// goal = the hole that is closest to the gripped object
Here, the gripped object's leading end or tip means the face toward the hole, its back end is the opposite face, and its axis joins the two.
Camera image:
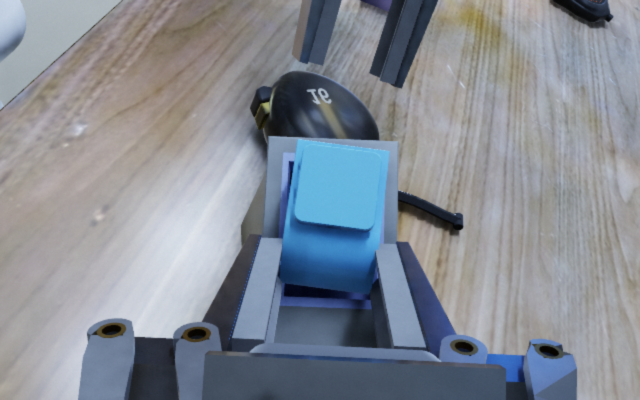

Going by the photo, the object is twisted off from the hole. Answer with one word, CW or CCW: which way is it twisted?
CW

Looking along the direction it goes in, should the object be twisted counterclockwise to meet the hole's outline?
Yes.

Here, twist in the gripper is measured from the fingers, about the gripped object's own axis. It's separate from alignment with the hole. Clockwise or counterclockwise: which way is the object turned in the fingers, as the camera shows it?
clockwise

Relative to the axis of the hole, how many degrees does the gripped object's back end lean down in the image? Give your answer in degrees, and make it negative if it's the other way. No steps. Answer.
-1

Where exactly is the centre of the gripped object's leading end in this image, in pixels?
(332, 223)

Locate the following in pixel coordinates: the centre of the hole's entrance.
(331, 228)

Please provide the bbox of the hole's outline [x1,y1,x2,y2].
[281, 161, 379, 300]

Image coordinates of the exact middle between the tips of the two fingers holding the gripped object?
(327, 266)

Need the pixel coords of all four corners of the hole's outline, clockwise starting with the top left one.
(288, 161), (379, 164), (376, 300), (281, 296)

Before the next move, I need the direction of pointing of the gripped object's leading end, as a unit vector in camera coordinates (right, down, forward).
[-0.01, 0.22, 0.98]

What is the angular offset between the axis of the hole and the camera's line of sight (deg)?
8

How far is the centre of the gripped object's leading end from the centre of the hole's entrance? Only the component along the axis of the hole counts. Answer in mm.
Hard to tell from nearly end-on: probably 0 to 19 mm. A look from the side would help.

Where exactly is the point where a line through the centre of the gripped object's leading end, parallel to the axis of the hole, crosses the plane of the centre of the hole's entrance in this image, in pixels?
(332, 223)

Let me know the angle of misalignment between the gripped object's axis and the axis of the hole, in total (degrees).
1
